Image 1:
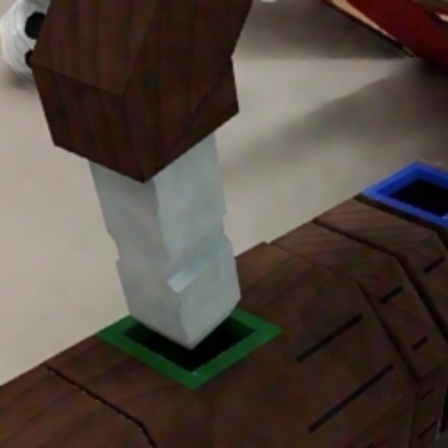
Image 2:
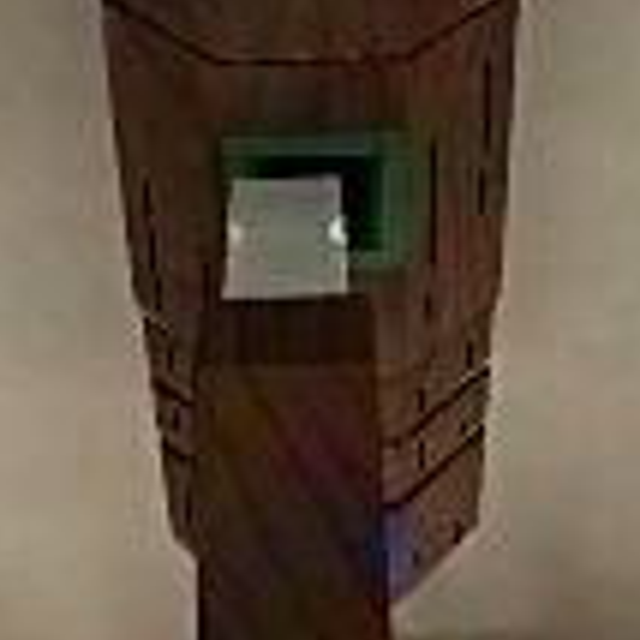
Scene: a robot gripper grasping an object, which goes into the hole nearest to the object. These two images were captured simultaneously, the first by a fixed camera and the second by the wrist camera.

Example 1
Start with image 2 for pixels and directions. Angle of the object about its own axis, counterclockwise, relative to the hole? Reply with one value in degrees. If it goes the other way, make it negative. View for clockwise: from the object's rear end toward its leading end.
1
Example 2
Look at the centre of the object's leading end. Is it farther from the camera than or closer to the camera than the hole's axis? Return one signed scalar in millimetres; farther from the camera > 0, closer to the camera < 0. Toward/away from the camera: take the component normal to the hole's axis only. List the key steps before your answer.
Image 2: leading end at (288, 211), hole at (316, 204)
Image 1: leading end at (188, 322), hole at (189, 332)
Let g be the gap along the axis, d the offset away from image 2's camera, and s the offset to the right in image 2
s ≈ -3.3 mm
In image 2 it looks 0.6 mm out along the axis: 0.65 g + 0.76 d + 0.01 s = 0.6
In image 1 it looks -0.1 mm across the axis (right is positive): 0.68 d - 0.73 s = -0.1
Solving: g = 5.3 mm, d = -3.7 mm
Answer: -3.7
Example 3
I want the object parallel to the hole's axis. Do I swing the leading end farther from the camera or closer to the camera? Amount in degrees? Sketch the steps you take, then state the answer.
Leading end at (288, 211)
50 mm back along its center line: (289, 475)
If it were straight, that would be at (299, 564)
The difference has a component of 77.4 px closer to the camera
At about 6.79 px/mm, that's 77.4 / 6.79 = 11.4 mm
Its rear end leans asin(11.4 / 50) = 13° that way, so its leading end points farther from the camera
Answer: 13 degrees closer
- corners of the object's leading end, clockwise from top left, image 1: (141, 329), (186, 290), (235, 315), (191, 355)
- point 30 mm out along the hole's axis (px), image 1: (188, 154)
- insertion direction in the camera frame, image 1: [-0.05, 0.83, 0.55]
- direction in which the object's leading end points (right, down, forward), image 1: [0.09, 0.72, 0.69]
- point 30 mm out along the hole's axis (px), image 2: (326, 391)
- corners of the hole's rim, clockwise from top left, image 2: (253, 160), (376, 156), (376, 246), (258, 250)
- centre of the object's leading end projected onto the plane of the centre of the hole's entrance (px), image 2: (287, 182)
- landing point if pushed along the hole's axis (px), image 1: (189, 350)
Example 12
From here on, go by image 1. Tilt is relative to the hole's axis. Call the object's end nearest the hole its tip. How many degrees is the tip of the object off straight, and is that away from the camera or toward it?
10°, away from the camera
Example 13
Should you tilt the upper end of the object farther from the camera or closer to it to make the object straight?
farther
